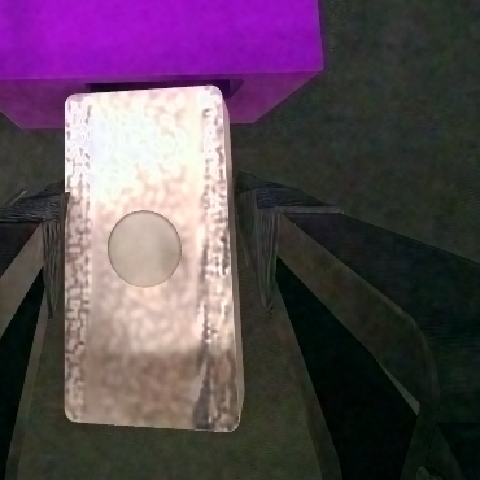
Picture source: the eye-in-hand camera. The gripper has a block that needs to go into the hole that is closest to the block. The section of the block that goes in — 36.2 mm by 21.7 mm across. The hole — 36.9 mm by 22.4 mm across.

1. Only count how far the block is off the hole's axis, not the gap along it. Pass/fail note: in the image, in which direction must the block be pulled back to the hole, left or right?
Right
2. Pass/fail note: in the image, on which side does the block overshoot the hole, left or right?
Left
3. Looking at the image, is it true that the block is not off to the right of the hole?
Yes
